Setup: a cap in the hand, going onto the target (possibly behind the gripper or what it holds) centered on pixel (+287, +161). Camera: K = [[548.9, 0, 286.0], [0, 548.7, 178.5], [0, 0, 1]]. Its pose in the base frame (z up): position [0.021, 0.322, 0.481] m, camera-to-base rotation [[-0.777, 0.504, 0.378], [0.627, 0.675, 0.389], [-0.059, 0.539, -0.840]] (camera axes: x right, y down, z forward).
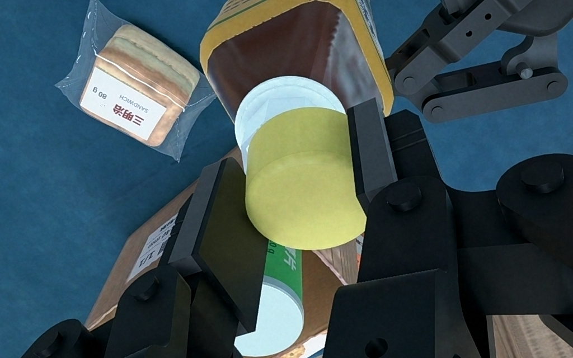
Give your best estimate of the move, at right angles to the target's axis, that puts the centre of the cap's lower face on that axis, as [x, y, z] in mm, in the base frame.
[7.8, 0.3, 0.0]

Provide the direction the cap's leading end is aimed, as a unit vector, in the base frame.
[-0.05, -0.17, -0.98]

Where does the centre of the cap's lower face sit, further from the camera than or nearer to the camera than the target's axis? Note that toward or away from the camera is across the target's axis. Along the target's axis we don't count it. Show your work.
Leading end at x=310, y=158, target at x=287, y=161
Gap along the axis ≈ 7.0 mm
Pushed straight on, it lands at x=310, y=144
Its miss has a component of 18.3 px nearer to the camera
Scale that way ≈ 3.33 px/mm
Offset = 18.3 / 3.33 = 5.5 mm
Final answer: nearer

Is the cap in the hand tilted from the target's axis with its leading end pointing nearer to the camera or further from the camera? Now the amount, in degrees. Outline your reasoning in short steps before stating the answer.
Leading end at x=310, y=158
10 mm back along its center line: x=311, y=185
If it were straight, that would be at x=309, y=180
The difference has a component of 6.0 px further from the camera
At about 3.6 px/mm, that's 6.0 / 3.6 = 1.7 mm
Its rear end leans asin(1.7 / 10) = 10° that way, so its leading end points nearer to the camera
Final answer: nearer, 10°

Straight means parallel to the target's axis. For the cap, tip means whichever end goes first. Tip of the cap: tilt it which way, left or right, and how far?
4° to the right

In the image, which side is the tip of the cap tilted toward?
Left

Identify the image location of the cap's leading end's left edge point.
x=247, y=156

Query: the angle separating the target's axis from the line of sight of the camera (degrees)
31°

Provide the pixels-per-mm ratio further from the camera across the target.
3.3

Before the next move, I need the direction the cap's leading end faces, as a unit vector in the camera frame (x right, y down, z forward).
[-0.01, -0.67, 0.74]
